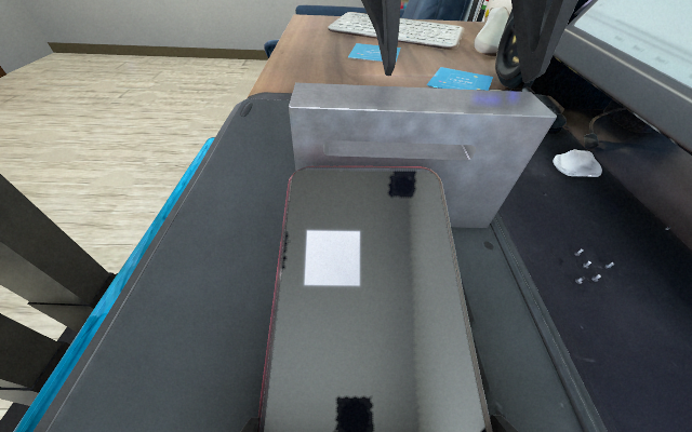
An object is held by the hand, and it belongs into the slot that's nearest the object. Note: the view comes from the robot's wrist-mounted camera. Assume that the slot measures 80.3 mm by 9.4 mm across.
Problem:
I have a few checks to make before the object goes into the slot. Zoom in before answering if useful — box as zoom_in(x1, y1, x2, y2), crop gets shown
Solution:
zoom_in(150, 12, 570, 432)
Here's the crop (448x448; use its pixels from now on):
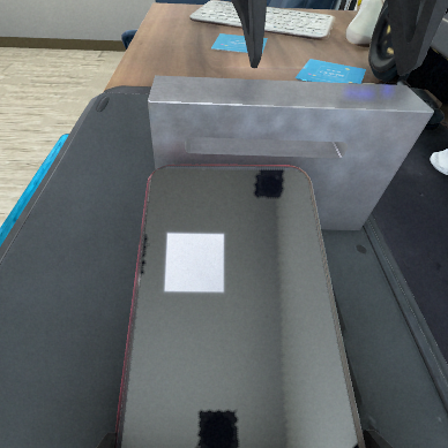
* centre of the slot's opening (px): [266, 147]
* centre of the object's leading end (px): [228, 167]
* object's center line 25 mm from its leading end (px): [231, 210]
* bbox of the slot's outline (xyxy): [184, 136, 350, 158]
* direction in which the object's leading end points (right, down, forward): [-0.02, -0.88, 0.47]
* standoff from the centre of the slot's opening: 5.8 mm
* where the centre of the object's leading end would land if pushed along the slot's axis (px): [228, 160]
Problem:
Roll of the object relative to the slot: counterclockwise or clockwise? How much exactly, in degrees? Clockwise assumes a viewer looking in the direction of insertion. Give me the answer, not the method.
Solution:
1° counterclockwise
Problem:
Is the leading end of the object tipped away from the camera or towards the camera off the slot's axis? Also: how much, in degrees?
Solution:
15° towards
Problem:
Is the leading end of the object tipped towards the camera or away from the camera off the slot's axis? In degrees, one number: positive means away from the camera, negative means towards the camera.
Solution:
-15
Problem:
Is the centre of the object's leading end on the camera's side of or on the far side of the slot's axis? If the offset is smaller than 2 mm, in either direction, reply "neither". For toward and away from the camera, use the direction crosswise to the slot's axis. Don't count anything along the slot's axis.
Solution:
far side
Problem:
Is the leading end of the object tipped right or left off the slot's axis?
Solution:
right
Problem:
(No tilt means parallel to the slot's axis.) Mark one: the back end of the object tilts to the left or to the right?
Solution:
left
